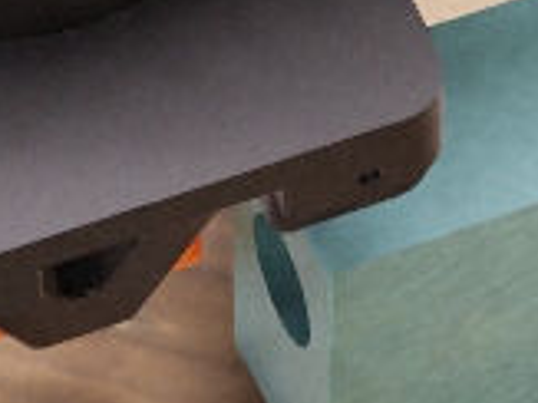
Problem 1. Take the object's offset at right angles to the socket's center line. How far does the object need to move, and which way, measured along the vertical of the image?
10.3 mm toward the bottom

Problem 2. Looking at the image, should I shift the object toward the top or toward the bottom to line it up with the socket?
Shift it toward the bottom of the image.

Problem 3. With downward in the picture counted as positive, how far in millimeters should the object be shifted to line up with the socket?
+10.3 mm
